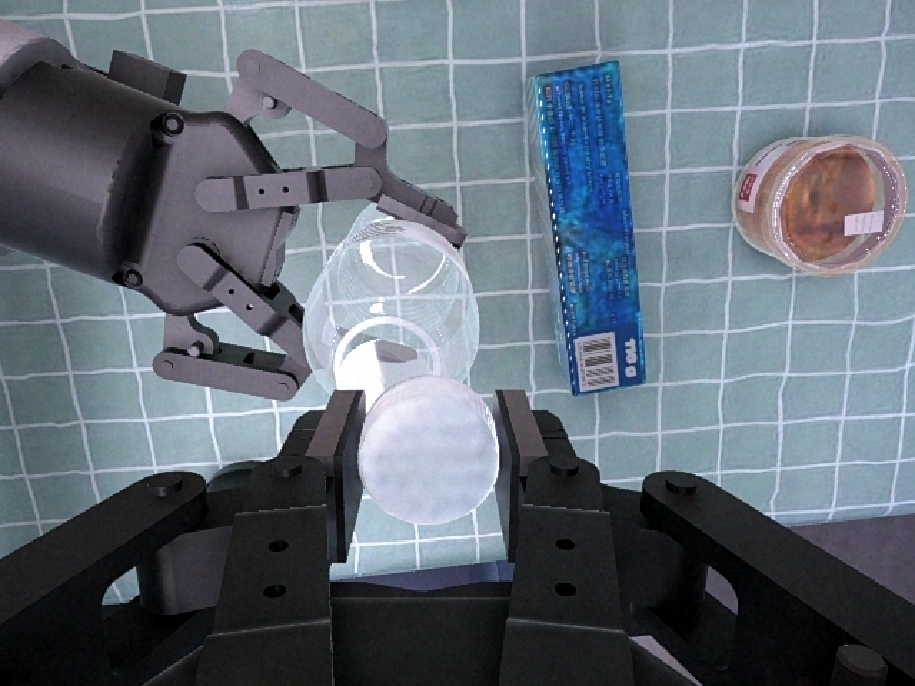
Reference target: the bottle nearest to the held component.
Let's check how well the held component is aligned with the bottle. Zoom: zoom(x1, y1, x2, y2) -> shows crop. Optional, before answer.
zoom(300, 260, 620, 580)
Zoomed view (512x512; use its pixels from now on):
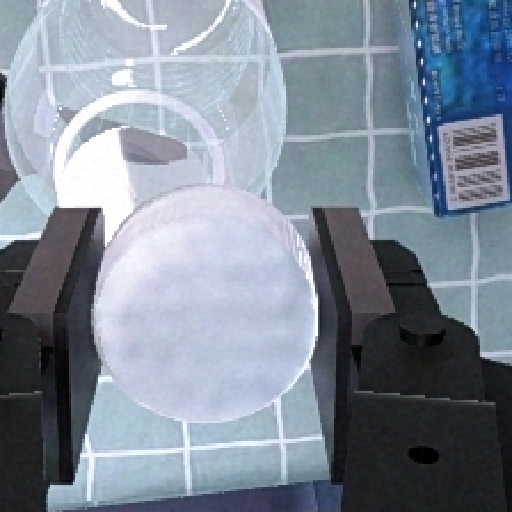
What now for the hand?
Move the held component 12 mm to the left. Then guide it straight on.
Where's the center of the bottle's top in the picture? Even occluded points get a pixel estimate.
(135, 200)
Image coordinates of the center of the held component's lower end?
(206, 283)
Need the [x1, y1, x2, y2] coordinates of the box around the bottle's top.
[57, 125, 213, 271]
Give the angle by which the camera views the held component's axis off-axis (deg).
25
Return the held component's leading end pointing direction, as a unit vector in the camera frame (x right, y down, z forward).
[-0.04, -0.29, 0.96]
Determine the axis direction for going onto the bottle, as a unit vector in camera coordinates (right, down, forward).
[-0.05, -0.30, 0.95]
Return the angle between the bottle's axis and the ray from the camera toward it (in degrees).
21
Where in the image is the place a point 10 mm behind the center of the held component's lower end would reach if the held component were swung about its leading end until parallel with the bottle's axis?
(206, 315)
